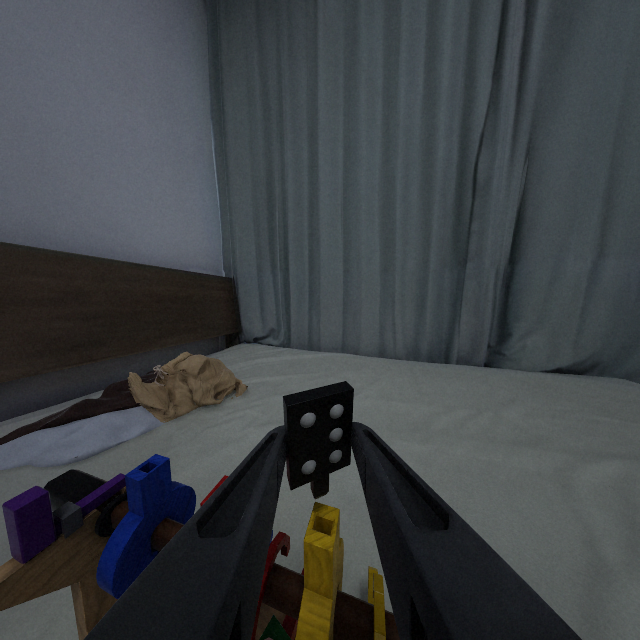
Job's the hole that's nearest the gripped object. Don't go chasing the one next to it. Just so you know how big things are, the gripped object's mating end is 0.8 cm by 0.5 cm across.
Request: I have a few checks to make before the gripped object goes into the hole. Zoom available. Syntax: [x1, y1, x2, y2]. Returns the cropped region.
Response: [250, 440, 390, 580]
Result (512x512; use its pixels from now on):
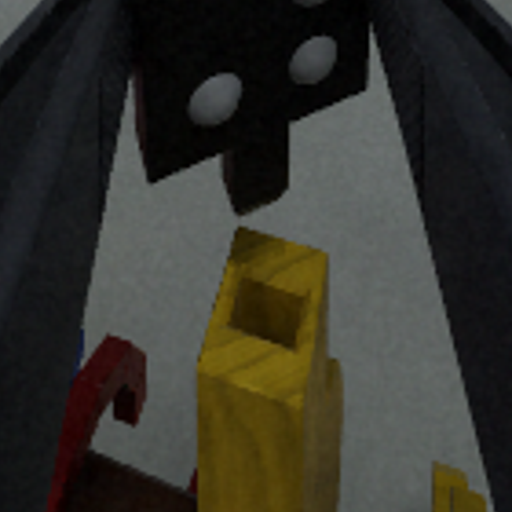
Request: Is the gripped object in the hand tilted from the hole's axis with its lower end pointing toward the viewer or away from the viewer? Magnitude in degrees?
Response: Away, 8°
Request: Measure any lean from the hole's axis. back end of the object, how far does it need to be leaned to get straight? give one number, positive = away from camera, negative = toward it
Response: +8°
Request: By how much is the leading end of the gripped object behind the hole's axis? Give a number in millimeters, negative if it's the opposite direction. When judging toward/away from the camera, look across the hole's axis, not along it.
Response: 0
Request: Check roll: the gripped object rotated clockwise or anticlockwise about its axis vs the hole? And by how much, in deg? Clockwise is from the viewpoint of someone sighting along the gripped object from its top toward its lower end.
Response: Anticlockwise, 38°
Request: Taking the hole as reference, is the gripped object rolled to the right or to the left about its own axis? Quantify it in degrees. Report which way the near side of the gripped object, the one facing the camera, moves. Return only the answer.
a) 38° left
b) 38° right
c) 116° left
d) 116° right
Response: b
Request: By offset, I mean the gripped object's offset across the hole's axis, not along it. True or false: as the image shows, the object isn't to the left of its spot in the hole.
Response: False
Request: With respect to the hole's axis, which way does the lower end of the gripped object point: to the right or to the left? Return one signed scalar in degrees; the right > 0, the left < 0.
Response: 0
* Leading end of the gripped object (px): x=255, y=197
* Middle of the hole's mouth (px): x=266, y=305
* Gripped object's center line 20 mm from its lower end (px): x=254, y=79
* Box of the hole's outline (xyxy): [223, 265, 307, 348]
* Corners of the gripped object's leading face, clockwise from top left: x=225, y=193, x=272, y=171, x=284, y=201, x=236, y=225
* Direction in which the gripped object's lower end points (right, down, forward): [0.00, 0.97, 0.23]
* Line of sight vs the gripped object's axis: 34°
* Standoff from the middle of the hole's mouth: 16 mm
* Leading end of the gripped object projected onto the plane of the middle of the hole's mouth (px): x=255, y=301
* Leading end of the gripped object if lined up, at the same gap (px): x=266, y=200
